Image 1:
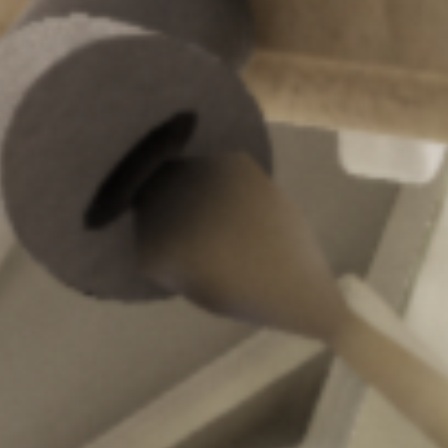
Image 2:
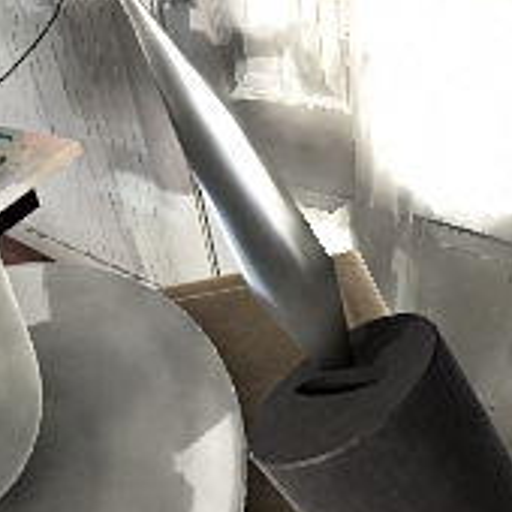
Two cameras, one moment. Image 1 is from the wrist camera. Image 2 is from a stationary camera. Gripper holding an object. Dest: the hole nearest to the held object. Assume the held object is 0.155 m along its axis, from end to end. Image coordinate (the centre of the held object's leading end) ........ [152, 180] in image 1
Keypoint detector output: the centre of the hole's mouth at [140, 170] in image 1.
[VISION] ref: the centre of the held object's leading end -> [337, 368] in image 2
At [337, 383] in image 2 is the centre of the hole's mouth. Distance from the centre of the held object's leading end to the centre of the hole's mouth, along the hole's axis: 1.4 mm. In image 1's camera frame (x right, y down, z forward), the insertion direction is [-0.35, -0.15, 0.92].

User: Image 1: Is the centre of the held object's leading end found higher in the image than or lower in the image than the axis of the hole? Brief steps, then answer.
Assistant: Leading end at [152, 180], hole at [140, 170]
Gap along the axis ≈ 1.4 mm
Pushed straight in, it lands at [150, 179]
Its miss has a component of 9.5 px toward the bottom of the picture
Scale that way ≈ 8.0 px/mm
Offset = 9.5 / 8.0 = 1.2 mm
So: Lower

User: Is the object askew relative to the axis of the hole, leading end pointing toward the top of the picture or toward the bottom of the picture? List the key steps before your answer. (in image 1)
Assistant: Leading end at [152, 180]
50 mm back along its center line: [292, 291]
If it were straight, that would be at [248, 243]
The difference has a component of 52.1 px toward the bottom of the picture
At about 9.79 px/mm, that's 52.1 / 9.79 = 5.3 mm
Its tail end leans asin(5.3 / 50) = 6° that way, so its leading end points toward the top of the picture
So: Up

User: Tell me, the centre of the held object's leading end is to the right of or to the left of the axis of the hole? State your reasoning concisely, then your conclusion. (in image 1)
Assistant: Leading end at [152, 180], hole at [140, 170]
Gap along the axis ≈ 1.4 mm
Pushed straight in, it lands at [150, 179]
Its miss has a component of 9.5 px to the right
Scale that way ≈ 8.14 px/mm
Offset = 9.5 / 8.14 = 1.2 mm
So: Right

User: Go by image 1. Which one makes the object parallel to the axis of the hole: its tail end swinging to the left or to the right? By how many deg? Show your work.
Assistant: Leading end at [152, 180]
50 mm back along its center line: [292, 291]
If it were straight, that would be at [248, 243]
The difference has a component of 44.5 px to the right
At about 9.83 px/mm, that's 44.5 / 9.83 = 4.5 mm
Its tail end leans asin(4.5 / 50) = 5° that way, so its leading end points to the left
So: Left, 5°
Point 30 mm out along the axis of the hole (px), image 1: [191, 202]
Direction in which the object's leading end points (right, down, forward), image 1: [-0.44, -0.25, 0.86]
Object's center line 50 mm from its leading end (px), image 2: [173, 74]
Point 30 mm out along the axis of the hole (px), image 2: [218, 218]
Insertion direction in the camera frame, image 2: [0.59, 0.80, 0.13]
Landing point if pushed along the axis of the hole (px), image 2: [342, 375]

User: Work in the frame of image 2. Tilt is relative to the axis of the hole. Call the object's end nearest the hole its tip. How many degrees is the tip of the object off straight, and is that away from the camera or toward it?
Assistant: 4°, toward the camera

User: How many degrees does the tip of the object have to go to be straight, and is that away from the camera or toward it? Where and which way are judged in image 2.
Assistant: 4°, away from the camera

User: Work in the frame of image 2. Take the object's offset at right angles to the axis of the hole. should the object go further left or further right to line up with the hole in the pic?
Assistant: further left

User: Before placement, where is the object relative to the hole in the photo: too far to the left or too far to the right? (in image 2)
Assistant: It's too far to the right.

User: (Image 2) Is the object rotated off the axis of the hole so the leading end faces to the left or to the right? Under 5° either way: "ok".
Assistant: Left

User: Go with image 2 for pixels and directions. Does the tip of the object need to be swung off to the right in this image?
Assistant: Yes.

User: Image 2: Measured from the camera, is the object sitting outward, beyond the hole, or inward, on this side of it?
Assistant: Outward

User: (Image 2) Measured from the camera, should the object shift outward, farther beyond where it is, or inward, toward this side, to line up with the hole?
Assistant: Inward
